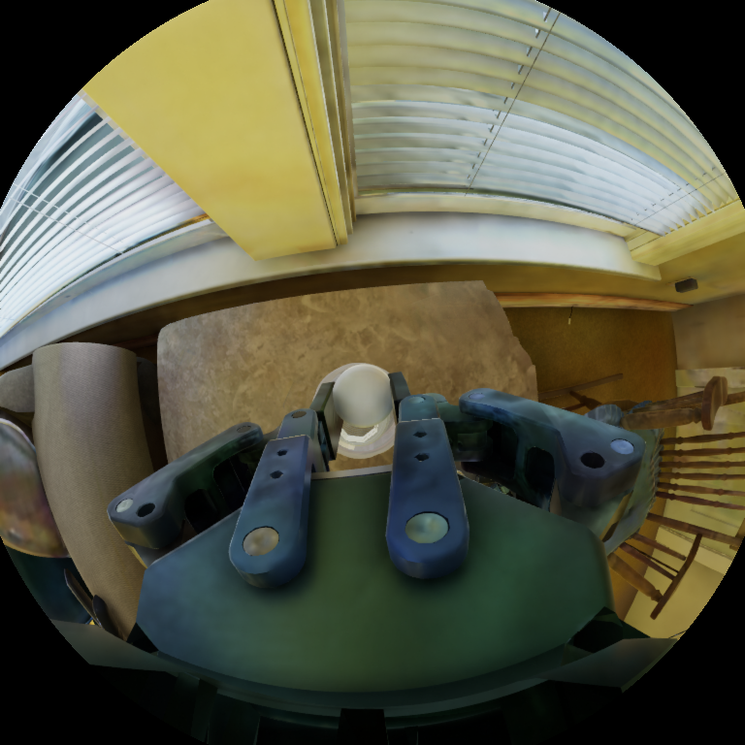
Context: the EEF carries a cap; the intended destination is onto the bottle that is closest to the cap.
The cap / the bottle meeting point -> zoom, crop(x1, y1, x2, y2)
crop(280, 290, 470, 480)
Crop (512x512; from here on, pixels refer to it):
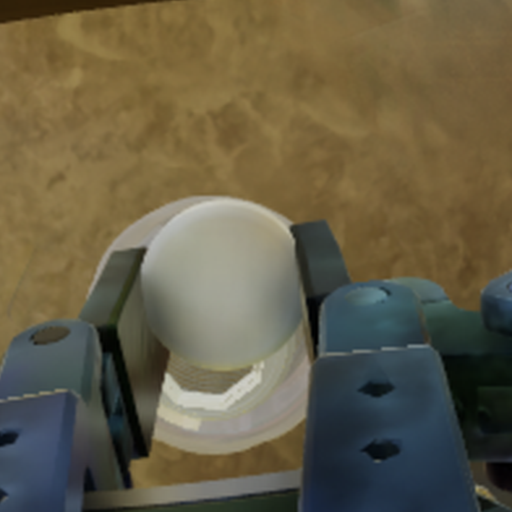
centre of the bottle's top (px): (205, 352)
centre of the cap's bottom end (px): (225, 279)
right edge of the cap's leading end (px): (306, 279)
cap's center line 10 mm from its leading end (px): (223, 290)
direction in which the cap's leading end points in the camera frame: [0.00, -0.09, 1.00]
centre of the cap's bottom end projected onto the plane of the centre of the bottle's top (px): (225, 278)
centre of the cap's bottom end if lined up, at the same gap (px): (204, 357)
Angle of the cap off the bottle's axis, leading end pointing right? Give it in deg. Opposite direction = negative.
1
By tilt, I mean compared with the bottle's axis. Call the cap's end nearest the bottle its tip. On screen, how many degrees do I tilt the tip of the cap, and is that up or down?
7°, down
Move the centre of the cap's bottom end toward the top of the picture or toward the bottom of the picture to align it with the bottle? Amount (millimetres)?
13.7 mm down
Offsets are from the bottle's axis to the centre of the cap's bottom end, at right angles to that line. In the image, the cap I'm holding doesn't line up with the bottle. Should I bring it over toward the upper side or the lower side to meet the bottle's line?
lower
